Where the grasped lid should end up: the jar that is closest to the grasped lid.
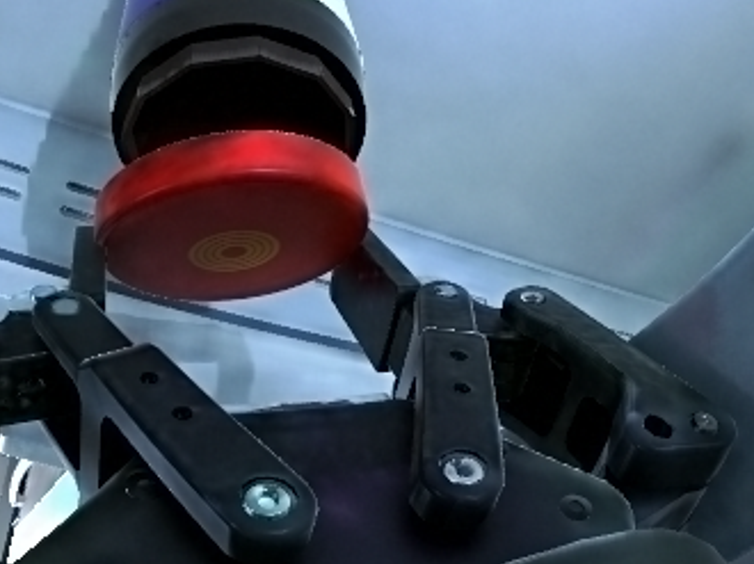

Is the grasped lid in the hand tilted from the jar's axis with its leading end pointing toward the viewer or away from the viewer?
Toward

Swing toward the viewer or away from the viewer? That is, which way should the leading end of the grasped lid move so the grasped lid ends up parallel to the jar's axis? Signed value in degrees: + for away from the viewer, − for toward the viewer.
13

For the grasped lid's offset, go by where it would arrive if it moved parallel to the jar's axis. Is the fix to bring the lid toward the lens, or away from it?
Toward the lens, 8.4 mm.

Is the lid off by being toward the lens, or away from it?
Away from the lens, 8.4 mm.
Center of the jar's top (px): [239, 155]
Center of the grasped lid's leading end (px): [229, 210]
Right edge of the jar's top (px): [357, 153]
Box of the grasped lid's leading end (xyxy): [94, 129, 361, 267]
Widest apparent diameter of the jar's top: 234 px
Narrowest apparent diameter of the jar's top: 174 px
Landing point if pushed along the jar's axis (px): [230, 180]
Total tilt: 14 degrees
